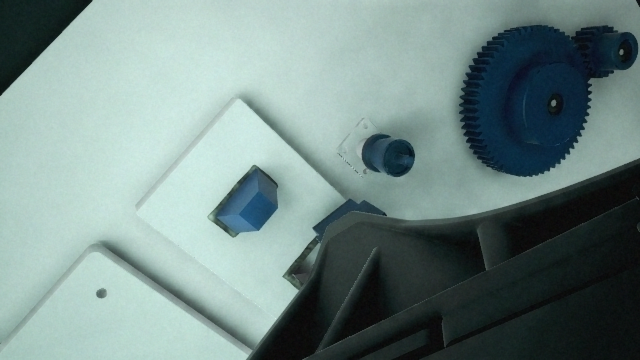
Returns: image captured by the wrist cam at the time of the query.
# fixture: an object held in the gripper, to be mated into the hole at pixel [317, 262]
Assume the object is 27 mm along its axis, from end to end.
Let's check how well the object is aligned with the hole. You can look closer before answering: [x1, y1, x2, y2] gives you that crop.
[280, 120, 470, 310]
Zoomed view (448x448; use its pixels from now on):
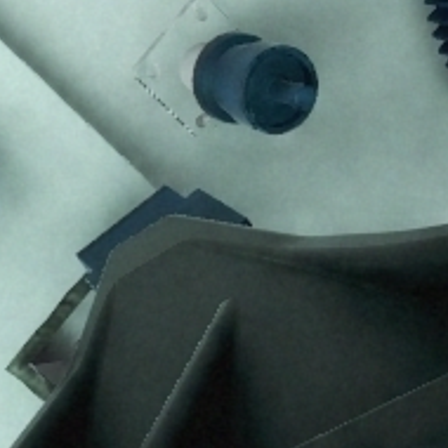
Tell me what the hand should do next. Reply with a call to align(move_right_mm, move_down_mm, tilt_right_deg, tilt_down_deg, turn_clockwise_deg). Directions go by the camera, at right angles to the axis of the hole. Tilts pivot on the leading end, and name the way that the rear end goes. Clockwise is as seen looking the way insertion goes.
align(-6.6, 15.6, 3, -2, 0)
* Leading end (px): (135, 240)
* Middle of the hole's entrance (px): (88, 336)
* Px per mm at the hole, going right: 6.0
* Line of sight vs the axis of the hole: 30°
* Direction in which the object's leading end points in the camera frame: [-0.33, -0.22, 0.92]
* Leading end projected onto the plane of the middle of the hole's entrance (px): (127, 235)
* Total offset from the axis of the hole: 17.0 mm
